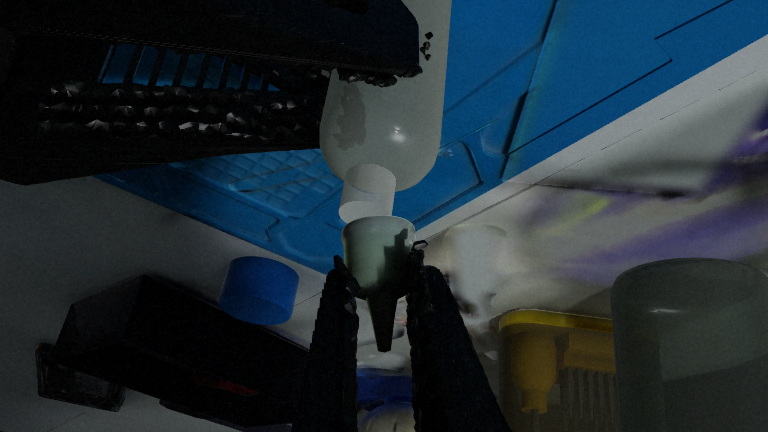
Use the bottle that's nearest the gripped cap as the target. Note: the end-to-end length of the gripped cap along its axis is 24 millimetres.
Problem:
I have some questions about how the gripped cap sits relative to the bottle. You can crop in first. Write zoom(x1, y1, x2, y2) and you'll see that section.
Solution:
zoom(280, 140, 520, 380)
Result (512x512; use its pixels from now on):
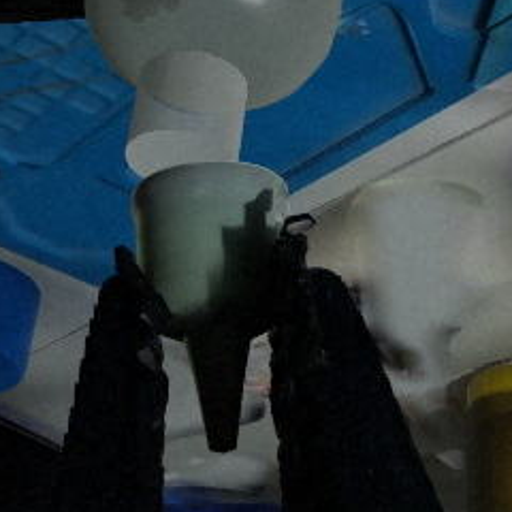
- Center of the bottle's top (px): [180, 161]
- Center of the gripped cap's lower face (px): [209, 196]
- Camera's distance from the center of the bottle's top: 12.8 cm
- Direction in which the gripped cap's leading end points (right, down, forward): [-0.06, -0.89, 0.45]

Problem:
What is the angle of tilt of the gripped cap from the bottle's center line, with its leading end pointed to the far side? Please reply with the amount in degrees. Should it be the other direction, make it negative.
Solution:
-4.6

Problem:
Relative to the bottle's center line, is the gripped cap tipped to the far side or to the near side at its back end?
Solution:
Far side

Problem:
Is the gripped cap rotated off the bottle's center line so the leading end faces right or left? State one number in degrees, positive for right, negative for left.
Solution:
-10.3

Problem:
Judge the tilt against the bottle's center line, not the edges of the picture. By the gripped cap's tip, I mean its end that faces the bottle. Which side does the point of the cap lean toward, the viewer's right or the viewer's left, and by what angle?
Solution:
The viewer's left, 10.3°

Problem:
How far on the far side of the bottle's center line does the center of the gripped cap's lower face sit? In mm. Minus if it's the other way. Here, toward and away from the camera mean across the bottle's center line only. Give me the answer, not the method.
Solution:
-0.9

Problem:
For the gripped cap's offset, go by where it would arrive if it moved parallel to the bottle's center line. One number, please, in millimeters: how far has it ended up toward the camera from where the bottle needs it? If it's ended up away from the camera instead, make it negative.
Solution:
+0.9 mm
